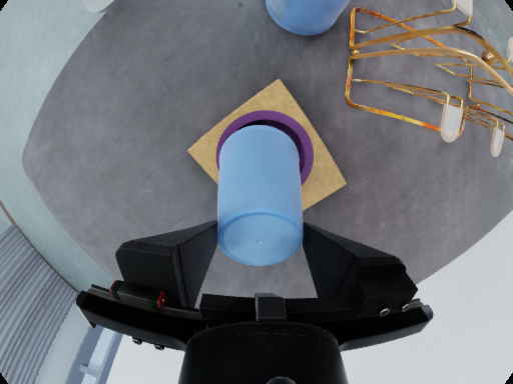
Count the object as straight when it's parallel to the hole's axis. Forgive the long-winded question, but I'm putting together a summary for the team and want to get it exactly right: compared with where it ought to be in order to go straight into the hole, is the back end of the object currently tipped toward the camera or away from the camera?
Away

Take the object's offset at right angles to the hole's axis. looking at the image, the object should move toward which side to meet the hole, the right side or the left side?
the right side

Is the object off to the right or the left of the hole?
It's off to the left.

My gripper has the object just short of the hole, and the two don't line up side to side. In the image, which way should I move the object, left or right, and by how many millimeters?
Right, 6.3 mm
